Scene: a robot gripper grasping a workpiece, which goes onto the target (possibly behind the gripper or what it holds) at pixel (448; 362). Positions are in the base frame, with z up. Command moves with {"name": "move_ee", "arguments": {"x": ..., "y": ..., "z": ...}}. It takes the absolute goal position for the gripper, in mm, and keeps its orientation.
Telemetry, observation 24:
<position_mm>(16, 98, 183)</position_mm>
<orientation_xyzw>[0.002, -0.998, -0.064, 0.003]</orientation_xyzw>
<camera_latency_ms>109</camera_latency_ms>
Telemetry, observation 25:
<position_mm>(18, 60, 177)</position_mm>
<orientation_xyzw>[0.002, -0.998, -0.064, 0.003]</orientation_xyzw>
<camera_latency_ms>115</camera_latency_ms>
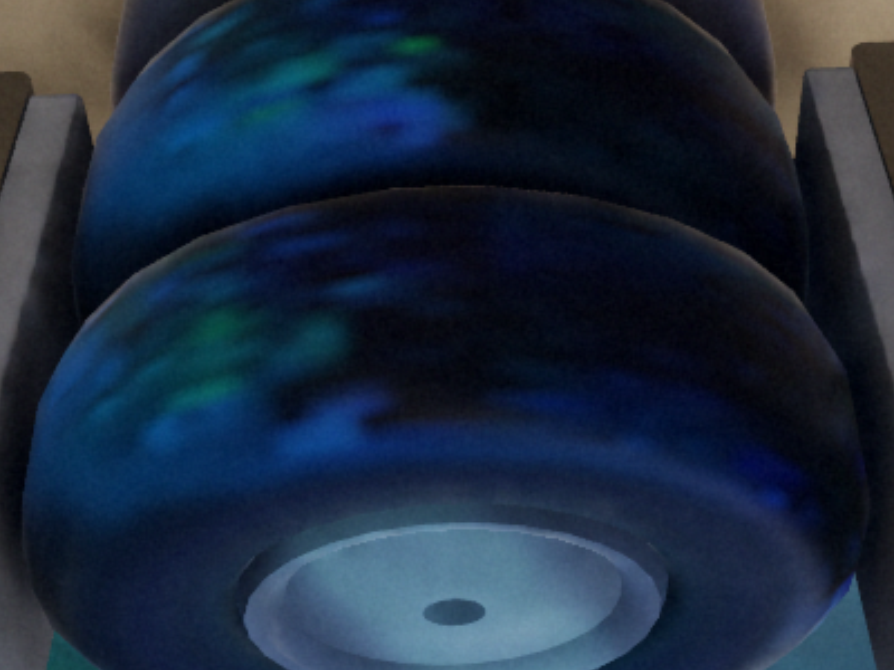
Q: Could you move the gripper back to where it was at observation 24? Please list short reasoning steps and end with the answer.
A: Now at (18, 60, 177)
Move by (-2, 38, 6)
x: 18 - 2 = 16
y: 60 + 38 = 98
z: 177 + 6 = 183
So: {"name": "move_ee", "arguments": {"x": 16, "y": 98, "z": 183}}
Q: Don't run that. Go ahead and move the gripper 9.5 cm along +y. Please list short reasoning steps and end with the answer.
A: Now at (18, 60, 177)
Move by (0, 95, 0)
x: 18 + 0 = 18
y: 60 + 95 = 155
z: 177 + 0 = 177
So: {"name": "move_ee", "arguments": {"x": 18, "y": 155, "z": 177}}
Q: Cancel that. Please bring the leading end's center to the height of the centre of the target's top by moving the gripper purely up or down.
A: {"name": "move_ee", "arguments": {"x": 18, "y": 60, "z": 174}}
